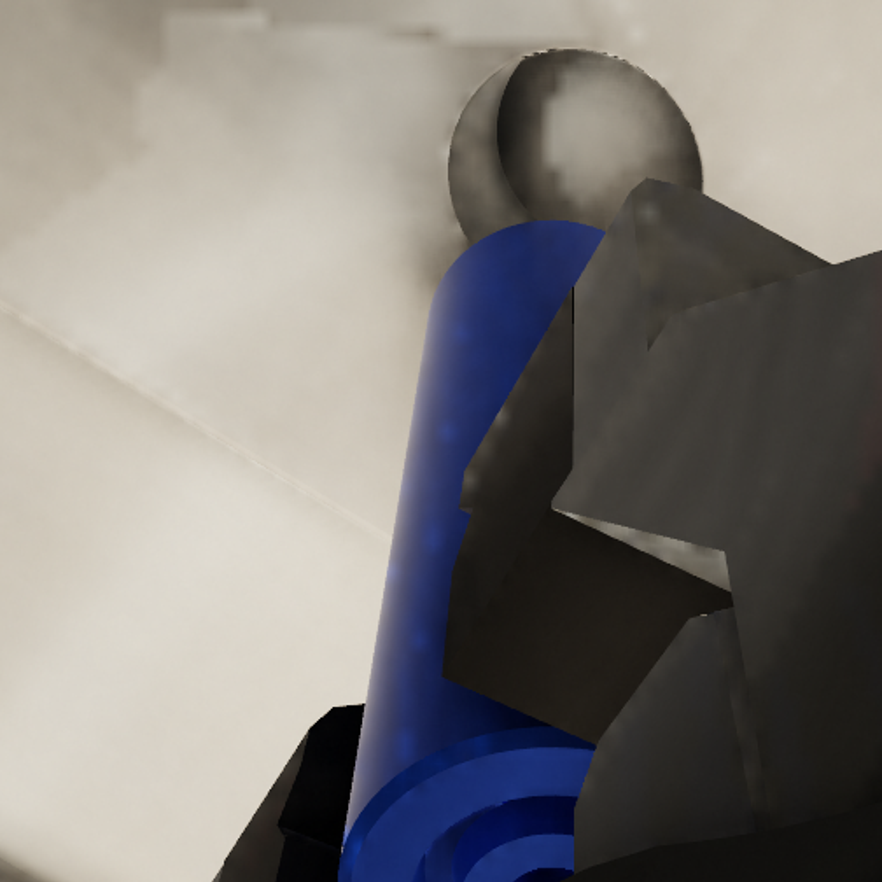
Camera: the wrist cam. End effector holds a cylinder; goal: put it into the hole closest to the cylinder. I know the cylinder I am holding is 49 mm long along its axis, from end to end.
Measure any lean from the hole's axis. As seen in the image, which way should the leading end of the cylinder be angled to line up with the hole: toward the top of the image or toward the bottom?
bottom
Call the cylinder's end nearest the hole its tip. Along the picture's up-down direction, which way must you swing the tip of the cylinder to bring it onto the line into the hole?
Downward
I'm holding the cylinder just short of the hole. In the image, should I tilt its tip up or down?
Down
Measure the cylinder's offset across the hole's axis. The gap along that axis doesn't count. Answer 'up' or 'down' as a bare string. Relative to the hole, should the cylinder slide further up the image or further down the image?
up
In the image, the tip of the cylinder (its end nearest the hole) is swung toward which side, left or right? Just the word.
left
